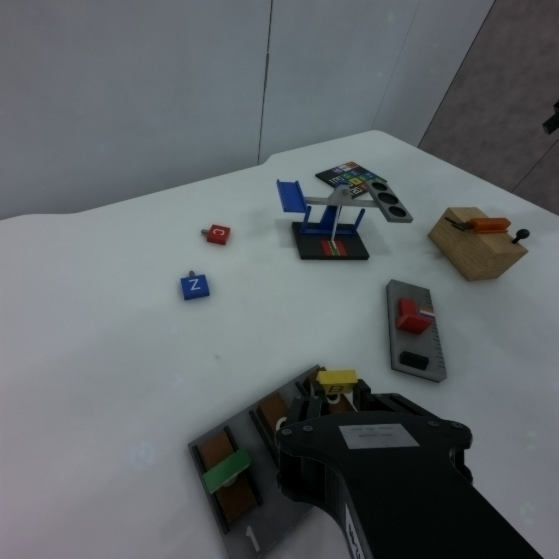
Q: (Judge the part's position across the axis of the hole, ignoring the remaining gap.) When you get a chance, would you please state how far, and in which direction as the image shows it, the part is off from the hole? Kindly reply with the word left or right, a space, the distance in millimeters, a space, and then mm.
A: left 2 mm
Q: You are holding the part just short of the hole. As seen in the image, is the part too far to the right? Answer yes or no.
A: No
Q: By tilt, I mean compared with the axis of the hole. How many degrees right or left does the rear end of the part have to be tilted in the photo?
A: 9° right.
